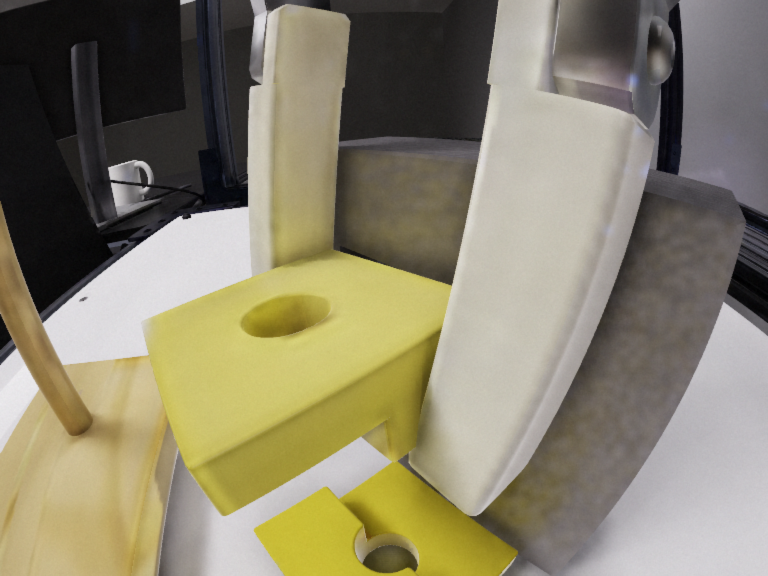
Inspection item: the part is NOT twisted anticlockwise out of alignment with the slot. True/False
False
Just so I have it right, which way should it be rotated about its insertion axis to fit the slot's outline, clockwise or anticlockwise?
Clockwise
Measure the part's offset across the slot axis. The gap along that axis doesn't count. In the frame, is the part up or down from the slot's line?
It's up from the line in the frame.
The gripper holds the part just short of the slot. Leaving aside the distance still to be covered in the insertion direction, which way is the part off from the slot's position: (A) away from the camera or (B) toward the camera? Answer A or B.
B
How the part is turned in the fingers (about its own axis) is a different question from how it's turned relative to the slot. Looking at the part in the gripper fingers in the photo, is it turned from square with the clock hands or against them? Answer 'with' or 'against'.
against
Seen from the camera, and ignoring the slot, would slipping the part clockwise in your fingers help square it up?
Yes
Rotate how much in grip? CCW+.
-11°
